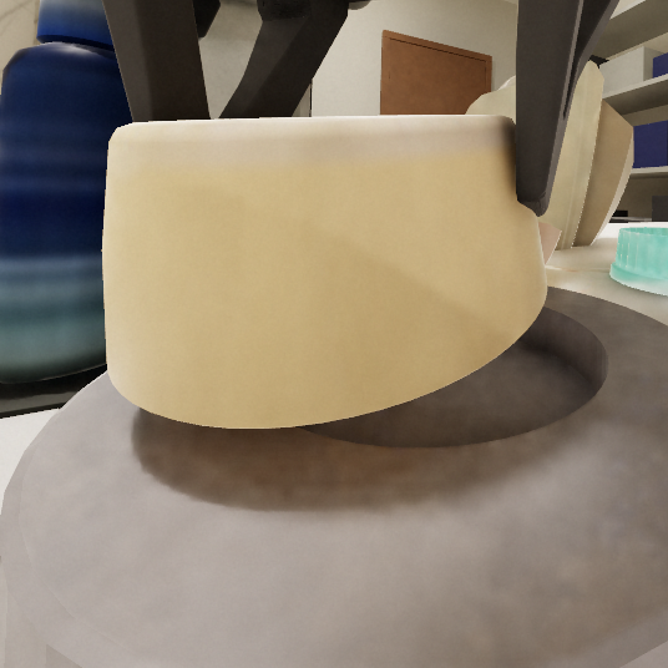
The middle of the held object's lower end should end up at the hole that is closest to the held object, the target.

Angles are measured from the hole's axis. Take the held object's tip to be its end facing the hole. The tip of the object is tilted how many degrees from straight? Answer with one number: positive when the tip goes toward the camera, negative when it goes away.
-11°

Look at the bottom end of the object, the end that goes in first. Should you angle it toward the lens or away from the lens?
toward

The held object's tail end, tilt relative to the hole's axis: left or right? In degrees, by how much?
Left, 5 degrees

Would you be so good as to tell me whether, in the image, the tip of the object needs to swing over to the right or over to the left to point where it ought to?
It needs to swing 5° over to the left.

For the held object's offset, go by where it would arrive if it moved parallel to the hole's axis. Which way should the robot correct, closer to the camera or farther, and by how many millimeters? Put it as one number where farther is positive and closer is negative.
+7.9 mm

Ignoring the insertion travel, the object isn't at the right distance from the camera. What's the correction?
Move it farther from the camera.

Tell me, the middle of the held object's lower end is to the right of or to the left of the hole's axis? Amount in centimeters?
Left, 1.44 cm

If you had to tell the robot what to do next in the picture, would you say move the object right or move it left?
I'd say move it right.
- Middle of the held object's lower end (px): (363, 278)
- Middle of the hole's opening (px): (437, 334)
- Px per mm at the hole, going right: 4.8
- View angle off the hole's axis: 69 degrees

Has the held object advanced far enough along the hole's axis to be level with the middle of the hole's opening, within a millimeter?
No
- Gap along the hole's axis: 1.40 cm
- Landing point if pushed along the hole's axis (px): (361, 355)
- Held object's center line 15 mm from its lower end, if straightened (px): (366, 195)
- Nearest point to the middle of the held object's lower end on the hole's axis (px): (439, 267)
